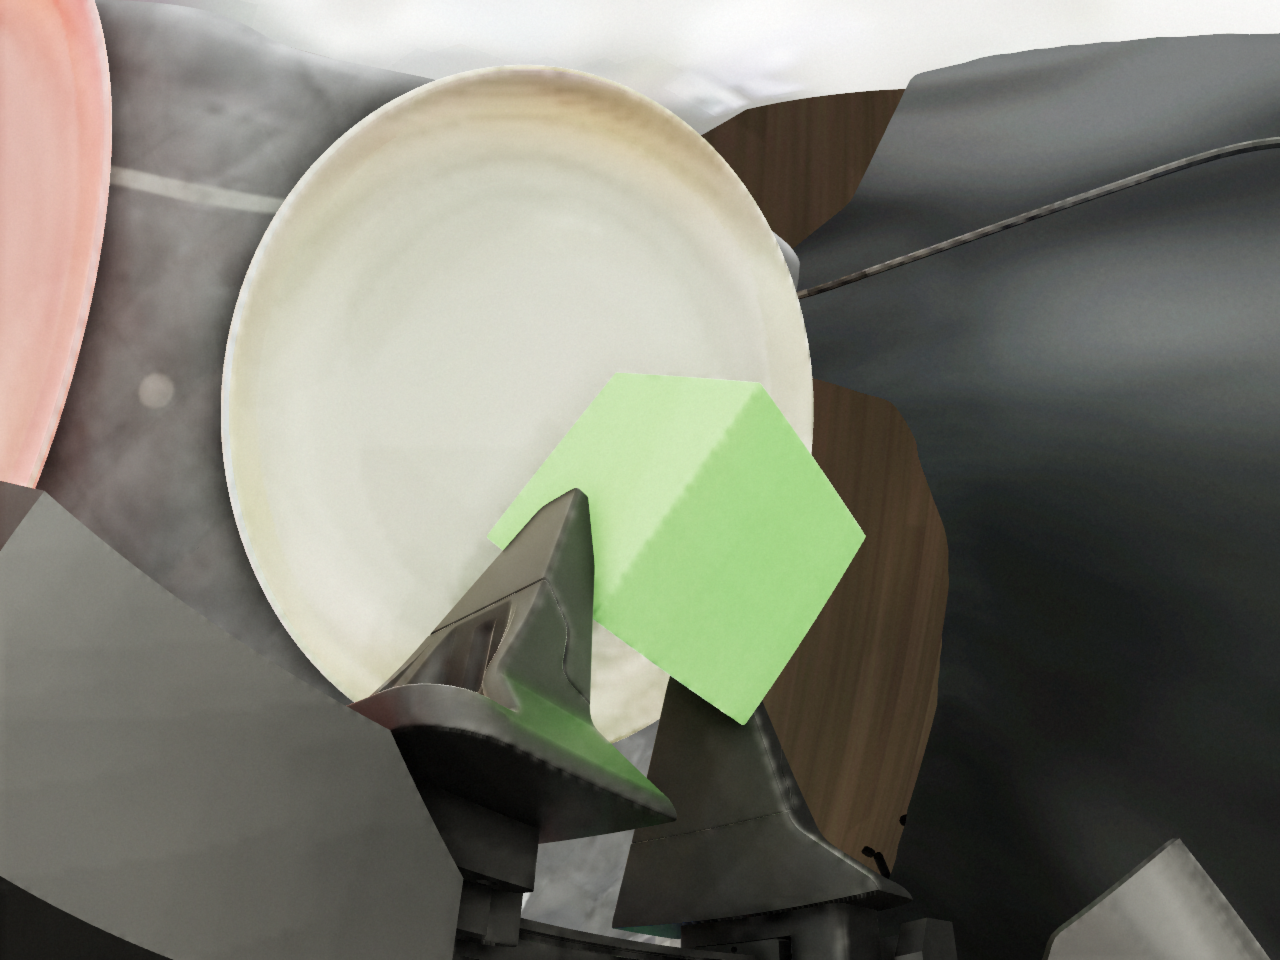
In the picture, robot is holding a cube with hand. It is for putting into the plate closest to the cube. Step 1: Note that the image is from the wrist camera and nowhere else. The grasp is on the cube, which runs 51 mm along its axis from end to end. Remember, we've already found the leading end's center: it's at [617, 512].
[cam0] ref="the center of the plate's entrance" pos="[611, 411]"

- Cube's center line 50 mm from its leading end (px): [757, 569]
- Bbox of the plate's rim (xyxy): [232, 71, 811, 754]
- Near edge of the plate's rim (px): [232, 360]
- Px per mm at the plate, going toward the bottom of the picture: 3.7
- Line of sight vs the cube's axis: 34°
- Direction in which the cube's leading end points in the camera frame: [-0.55, -0.17, 0.82]
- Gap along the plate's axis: 13.3 mm
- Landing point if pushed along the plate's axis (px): [585, 506]
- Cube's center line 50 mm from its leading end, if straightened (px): [782, 543]

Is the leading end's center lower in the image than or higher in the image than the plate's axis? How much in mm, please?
Lower, 25.8 mm

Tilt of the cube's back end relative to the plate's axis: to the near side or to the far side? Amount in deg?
Near side, 7°

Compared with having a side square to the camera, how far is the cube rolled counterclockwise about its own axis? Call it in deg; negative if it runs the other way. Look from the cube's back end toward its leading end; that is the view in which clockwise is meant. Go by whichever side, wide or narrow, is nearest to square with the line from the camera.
-17

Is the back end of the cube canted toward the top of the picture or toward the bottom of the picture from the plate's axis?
Down

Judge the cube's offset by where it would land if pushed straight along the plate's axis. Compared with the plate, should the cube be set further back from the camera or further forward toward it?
Further back
